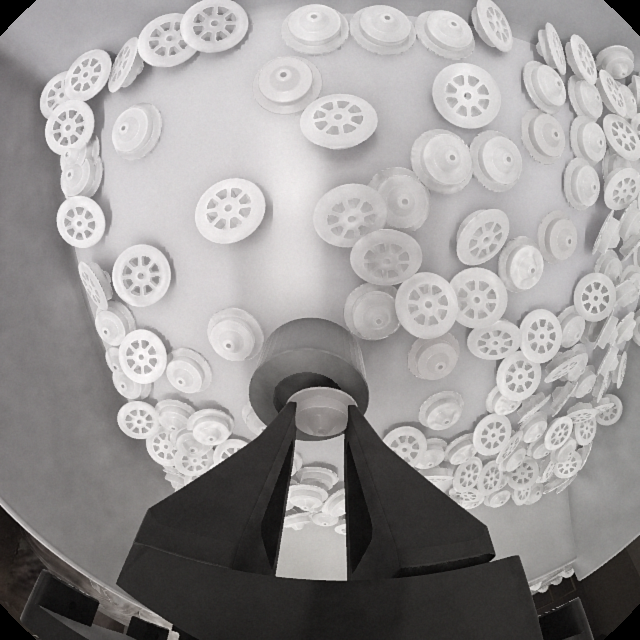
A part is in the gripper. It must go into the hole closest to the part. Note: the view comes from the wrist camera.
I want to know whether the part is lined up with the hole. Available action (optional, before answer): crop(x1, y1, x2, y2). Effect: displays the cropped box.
crop(220, 300, 400, 480)
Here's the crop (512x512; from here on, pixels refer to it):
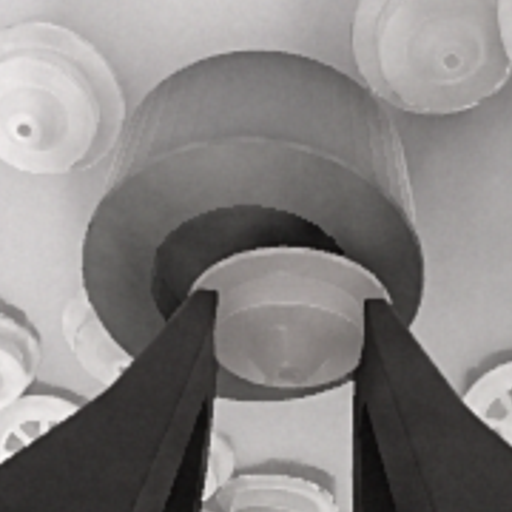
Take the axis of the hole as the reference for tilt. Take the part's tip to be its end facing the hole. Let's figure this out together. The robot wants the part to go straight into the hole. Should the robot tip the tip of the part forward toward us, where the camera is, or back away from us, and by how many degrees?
Back away from us, 12 degrees.
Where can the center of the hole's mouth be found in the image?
(251, 289)
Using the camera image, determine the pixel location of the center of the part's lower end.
(289, 306)
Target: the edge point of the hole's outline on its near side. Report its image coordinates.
(254, 205)
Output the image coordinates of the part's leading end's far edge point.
(284, 360)
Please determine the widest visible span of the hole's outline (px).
204 px
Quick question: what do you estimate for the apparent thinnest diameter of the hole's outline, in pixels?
154 px
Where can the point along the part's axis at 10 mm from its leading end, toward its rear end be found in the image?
(287, 366)
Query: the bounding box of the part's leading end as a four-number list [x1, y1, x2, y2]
[188, 241, 391, 360]
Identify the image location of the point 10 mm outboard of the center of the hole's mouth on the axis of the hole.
(247, 336)
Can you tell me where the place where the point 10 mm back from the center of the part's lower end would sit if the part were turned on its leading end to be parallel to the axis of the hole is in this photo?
(288, 356)
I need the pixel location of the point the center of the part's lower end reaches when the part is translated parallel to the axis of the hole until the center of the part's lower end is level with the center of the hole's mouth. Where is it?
(290, 289)
